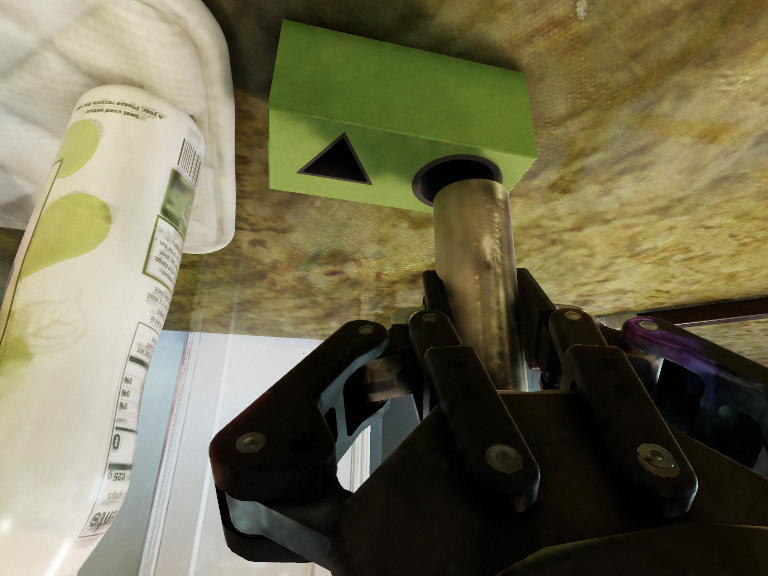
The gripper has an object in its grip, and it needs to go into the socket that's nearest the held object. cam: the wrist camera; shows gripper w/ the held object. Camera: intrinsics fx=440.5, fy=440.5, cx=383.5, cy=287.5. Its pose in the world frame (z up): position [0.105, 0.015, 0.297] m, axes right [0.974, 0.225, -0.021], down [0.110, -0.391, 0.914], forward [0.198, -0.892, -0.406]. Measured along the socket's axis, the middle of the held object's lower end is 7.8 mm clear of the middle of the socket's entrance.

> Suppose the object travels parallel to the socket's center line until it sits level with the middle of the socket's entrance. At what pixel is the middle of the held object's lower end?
[469, 183]
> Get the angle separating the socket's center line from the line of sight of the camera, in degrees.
53°
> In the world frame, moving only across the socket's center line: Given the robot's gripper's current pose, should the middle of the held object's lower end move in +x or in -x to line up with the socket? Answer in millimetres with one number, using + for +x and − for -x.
-4.7
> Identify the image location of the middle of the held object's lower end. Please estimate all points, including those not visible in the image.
[470, 199]
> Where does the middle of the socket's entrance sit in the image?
[456, 184]
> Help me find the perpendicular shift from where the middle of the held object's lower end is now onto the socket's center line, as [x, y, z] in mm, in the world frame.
[-4.7, -2.2, 0.0]
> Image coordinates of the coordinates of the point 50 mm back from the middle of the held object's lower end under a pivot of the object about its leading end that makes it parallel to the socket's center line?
[478, 315]
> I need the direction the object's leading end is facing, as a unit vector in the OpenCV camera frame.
[0.01, -0.94, 0.35]
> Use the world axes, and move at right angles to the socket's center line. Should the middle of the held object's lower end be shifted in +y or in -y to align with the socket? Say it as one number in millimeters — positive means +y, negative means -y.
-2.2
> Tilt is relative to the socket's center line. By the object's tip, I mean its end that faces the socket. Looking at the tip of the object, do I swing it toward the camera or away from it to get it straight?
Away
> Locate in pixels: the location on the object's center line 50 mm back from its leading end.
[478, 318]
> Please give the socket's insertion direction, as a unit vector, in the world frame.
[0.00, 0.00, -1.00]
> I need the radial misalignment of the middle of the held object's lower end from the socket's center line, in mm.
5.2 mm
